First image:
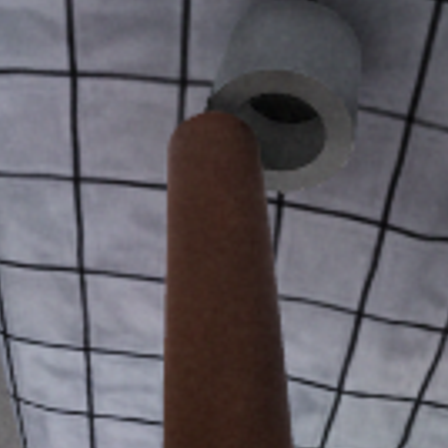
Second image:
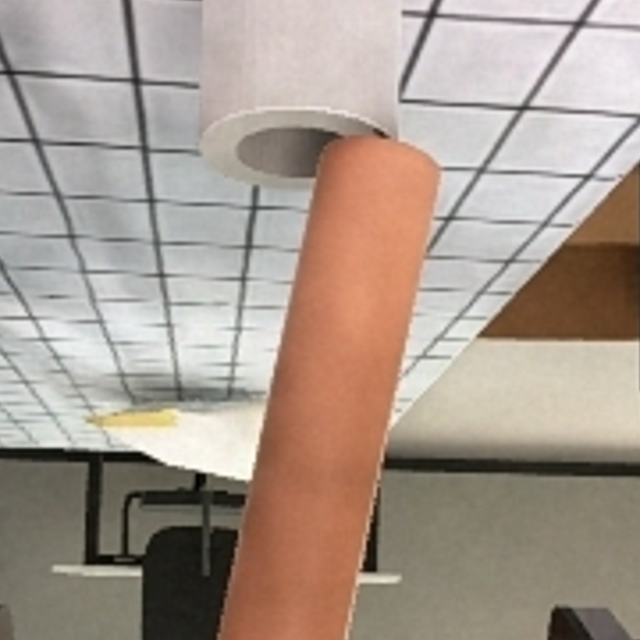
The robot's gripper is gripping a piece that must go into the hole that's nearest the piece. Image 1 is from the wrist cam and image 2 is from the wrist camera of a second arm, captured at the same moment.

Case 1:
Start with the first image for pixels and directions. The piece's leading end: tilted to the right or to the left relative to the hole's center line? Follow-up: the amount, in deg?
9.5° left

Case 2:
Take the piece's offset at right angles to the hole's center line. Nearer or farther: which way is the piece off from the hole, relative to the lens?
Farther

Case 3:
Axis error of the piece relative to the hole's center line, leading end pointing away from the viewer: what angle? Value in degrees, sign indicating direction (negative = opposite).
3.0

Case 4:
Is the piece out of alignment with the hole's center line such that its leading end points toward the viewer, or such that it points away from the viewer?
away
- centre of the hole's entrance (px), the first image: (277, 132)
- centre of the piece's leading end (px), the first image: (213, 146)
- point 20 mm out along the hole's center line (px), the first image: (270, 169)
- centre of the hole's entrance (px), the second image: (297, 153)
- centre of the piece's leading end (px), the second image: (381, 159)
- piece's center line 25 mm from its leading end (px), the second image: (359, 272)
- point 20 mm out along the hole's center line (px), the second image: (295, 243)
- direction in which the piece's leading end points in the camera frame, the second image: [0.20, -0.98, 0.07]
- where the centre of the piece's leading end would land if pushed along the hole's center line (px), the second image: (382, 146)
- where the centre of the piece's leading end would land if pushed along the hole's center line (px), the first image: (214, 141)
